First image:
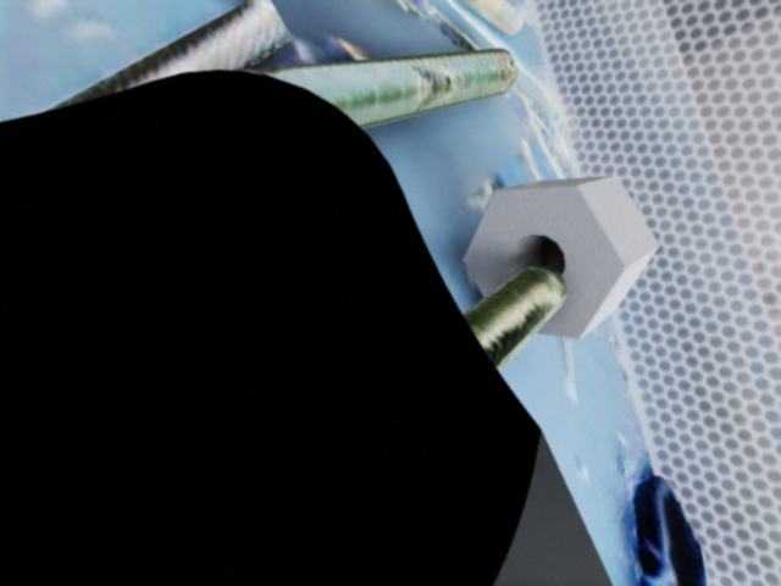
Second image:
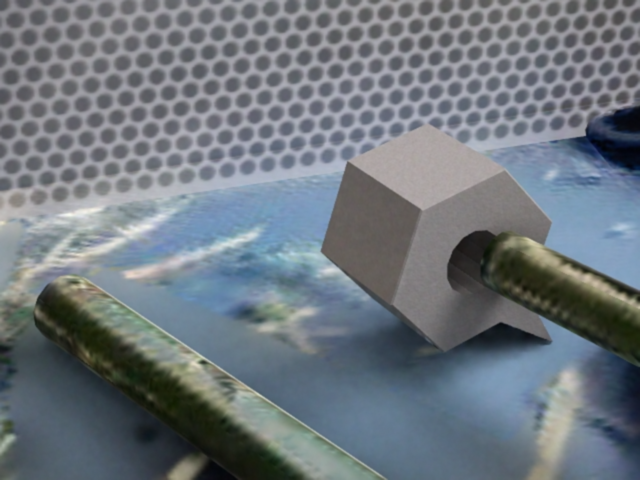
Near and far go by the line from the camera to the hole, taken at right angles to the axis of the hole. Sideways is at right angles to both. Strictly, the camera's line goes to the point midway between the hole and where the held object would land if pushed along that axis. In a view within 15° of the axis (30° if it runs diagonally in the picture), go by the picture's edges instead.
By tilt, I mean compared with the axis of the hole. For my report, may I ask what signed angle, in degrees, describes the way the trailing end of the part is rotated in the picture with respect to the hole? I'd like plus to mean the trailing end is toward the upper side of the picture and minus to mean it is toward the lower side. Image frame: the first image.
-6°
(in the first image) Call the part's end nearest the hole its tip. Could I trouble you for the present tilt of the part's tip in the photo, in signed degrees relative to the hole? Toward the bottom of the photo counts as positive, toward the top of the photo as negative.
-6°
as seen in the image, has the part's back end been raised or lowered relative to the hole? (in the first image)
it's been lowered.
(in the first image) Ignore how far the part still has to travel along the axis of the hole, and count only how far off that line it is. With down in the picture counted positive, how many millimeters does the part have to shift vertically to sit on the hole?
-11 mm
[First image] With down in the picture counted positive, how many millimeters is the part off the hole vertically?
11 mm
